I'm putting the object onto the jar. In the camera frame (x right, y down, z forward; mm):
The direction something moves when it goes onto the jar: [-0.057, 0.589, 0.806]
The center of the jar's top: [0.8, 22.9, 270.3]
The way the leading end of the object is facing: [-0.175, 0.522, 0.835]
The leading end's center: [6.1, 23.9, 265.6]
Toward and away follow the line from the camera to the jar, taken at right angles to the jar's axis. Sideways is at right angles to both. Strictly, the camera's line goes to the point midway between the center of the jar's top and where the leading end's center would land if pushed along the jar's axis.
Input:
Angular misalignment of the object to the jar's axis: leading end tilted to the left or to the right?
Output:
Left

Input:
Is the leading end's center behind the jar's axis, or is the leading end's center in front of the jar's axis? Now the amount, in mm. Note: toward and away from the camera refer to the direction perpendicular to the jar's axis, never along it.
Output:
In front, 2.9 mm

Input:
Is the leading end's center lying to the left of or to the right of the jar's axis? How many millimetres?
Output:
Right, 5.5 mm

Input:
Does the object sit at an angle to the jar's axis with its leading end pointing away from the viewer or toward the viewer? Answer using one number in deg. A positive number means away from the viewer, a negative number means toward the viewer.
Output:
+3
